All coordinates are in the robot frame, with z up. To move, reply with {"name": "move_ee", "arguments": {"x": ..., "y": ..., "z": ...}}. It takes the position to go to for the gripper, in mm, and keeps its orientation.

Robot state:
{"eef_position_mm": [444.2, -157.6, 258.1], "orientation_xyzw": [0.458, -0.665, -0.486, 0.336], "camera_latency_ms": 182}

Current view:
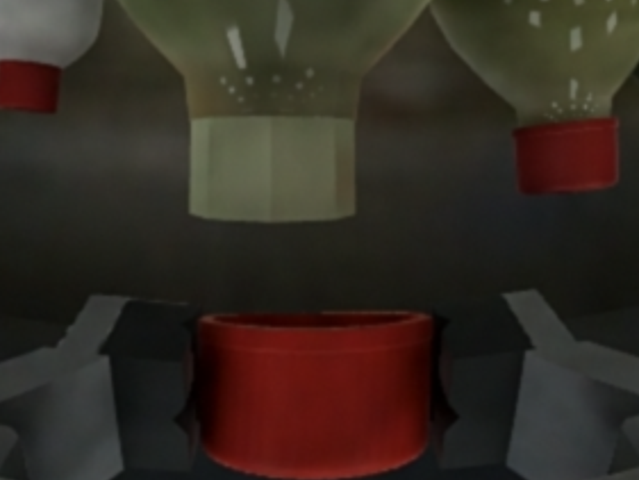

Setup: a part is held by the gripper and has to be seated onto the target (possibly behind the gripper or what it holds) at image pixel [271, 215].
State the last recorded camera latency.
182 ms
